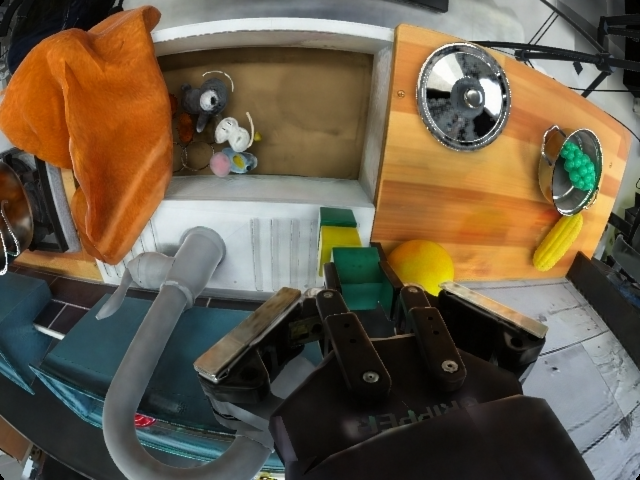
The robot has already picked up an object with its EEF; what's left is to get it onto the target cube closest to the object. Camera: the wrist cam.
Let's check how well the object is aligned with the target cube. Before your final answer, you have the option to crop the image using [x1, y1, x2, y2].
[270, 200, 410, 340]
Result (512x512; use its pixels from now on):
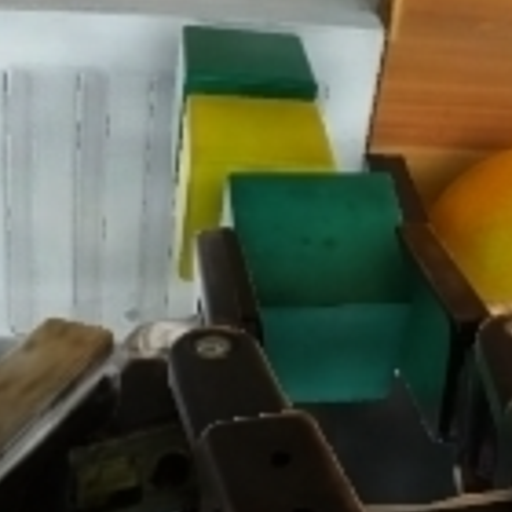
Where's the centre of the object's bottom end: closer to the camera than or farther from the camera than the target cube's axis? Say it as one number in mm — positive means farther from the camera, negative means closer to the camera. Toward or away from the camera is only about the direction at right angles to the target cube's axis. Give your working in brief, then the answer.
Leading end at (298, 226), target cube at (256, 228)
Gap along the axis ≈ 12.1 mm
Pushed straight on, it lands at (290, 191)
Its miss has a component of 30.2 px closer to the camera
Scale that way ≈ 4.19 px/mm
Offset = 30.2 / 4.19 = 7.2 mm
Answer: -7.2
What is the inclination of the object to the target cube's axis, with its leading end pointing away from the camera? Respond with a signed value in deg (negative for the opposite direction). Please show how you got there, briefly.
Leading end at (298, 226)
20 mm back along its center line: (313, 313)
If it were straight, that would be at (313, 293)
The difference has a component of 21.7 px farther from the camera
At about 4.48 px/mm, that's 21.7 / 4.48 = 4.8 mm
Its rear end leans asin(4.8 / 20) = 14° that way, so its leading end points closer to the camera
Answer: -14
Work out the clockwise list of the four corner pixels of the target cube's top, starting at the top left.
(190, 161), (339, 169), (316, 289), (178, 284)
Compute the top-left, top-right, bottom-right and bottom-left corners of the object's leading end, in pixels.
(227, 171), (390, 170), (360, 274), (213, 277)
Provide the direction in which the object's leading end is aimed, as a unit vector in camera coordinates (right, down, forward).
[-0.05, -0.69, 0.72]
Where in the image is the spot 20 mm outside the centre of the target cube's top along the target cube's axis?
(266, 291)
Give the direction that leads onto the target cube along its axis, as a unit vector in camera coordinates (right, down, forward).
[-0.03, -0.50, 0.87]
